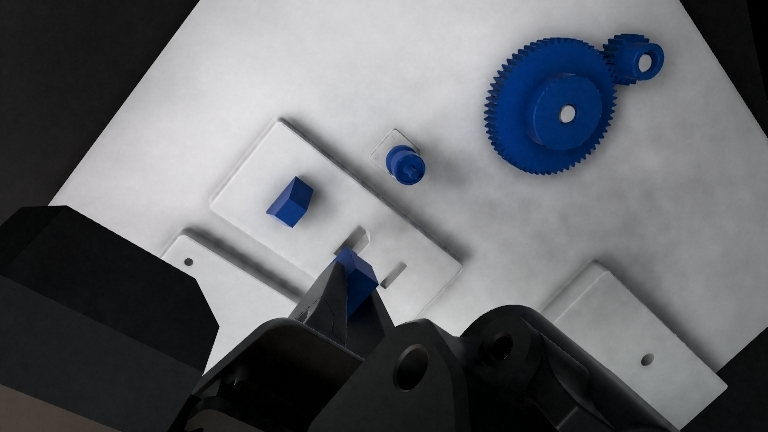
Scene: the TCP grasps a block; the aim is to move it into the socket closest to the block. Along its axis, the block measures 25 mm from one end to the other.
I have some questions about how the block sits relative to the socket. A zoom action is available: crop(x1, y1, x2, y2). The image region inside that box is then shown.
crop(280, 200, 400, 320)
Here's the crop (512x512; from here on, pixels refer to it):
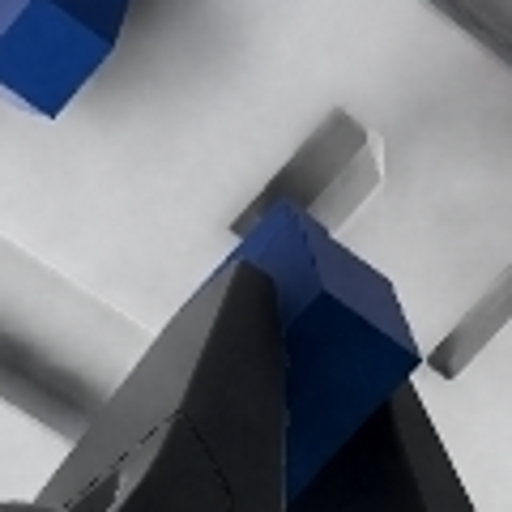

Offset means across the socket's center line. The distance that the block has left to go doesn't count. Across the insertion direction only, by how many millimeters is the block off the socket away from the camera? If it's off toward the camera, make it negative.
-2.6 mm

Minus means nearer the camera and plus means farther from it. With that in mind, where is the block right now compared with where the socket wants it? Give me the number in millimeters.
-2.6 mm

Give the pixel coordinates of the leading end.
[259, 276]

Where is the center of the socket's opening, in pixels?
[316, 192]

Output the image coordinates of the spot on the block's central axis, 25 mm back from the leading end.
[296, 406]

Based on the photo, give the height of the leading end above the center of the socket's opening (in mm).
19.5 mm

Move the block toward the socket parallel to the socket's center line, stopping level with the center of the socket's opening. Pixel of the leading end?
[238, 194]
